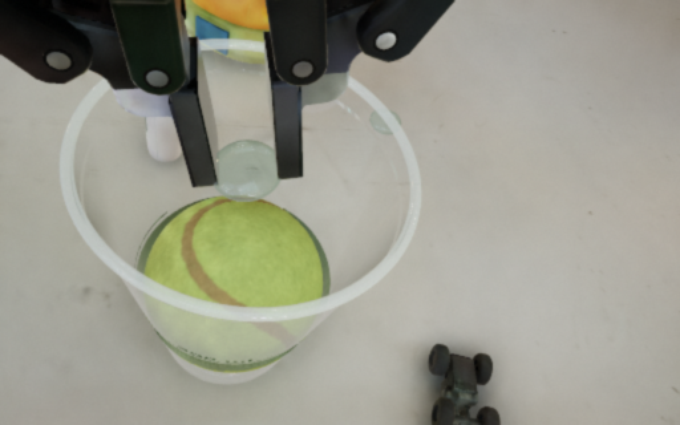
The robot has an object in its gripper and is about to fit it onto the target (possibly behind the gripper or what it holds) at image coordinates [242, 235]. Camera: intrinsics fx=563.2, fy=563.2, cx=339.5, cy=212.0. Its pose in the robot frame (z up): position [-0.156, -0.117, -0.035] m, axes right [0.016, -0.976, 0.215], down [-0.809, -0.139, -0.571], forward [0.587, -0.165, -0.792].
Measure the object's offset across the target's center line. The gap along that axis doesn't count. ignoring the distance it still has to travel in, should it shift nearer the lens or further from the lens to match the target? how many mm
nearer the lens, 3.4 mm
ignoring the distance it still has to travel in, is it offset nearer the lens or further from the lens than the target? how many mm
further from the lens, 3.4 mm
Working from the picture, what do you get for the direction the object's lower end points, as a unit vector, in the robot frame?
[0.06, -0.17, -0.98]
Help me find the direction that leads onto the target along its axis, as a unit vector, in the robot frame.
[0.00, 0.00, -1.00]
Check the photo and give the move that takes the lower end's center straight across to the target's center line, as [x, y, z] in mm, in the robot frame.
[-3.4, -1.0, 0.0]
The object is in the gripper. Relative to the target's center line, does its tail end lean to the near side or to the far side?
Near side
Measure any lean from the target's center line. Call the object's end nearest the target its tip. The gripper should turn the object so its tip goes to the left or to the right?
So the tip goes to the left.
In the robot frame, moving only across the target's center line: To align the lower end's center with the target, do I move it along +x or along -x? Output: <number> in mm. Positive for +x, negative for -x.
-3.4
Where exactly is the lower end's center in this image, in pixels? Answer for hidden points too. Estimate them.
[247, 176]
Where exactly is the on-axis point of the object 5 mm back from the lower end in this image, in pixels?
[245, 165]
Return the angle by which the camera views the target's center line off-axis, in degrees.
33°
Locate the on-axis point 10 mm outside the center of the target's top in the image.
[244, 218]
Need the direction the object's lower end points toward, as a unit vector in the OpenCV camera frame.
[-0.05, 0.54, 0.84]
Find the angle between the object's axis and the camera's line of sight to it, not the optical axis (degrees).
37°
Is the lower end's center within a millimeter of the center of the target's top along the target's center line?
No
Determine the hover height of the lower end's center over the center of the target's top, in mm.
26.5 mm
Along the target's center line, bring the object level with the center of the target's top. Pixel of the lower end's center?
[240, 226]
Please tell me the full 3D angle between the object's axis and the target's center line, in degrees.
10°
